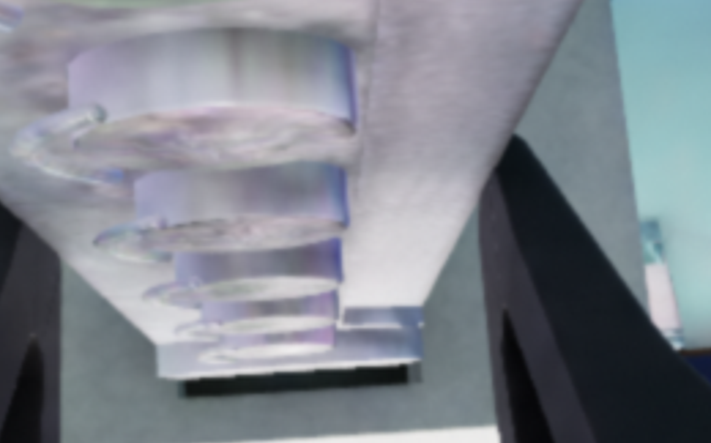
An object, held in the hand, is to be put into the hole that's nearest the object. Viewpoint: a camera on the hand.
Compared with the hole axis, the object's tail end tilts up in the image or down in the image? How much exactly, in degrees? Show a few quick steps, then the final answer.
Leading end at (289, 325)
50 mm back along its center line: (281, 283)
If it were straight, that would be at (294, 257)
The difference has a component of 25.9 px down in the image
At about 8.1 px/mm, that's 25.9 / 8.1 = 3.2 mm
Its tail end leans asin(3.2 / 50) = 4° that way, so its leading end points up in the image
Answer: down, 4°

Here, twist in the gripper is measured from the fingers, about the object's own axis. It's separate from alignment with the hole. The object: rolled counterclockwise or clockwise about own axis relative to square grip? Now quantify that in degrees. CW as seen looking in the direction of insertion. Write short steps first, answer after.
Across its leading end, its midline runs from (161, 334) to (417, 316)
Square in the fingers, that would run from (161, 333) to (417, 318)
So it's rolled about 0°
Answer: 0°

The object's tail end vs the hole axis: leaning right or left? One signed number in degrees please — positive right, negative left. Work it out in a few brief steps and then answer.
Leading end at (289, 325)
50 mm back along its center line: (281, 283)
If it were straight, that would be at (294, 257)
The difference has a component of 13.5 px left
At about 8.22 px/mm, that's 13.5 / 8.22 = 1.6 mm
Its tail end leans asin(1.6 / 50) = 2° that way, so its leading end points right
Answer: -2
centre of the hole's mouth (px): (298, 346)
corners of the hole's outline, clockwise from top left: (174, 309), (415, 295), (422, 383), (178, 398)
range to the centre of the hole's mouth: 26.3 cm

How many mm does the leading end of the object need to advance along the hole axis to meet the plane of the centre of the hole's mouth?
Unclear when looking along the axis: roughly 10 to 38 mm. A side view would help.
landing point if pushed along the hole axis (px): (287, 345)
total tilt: 4°
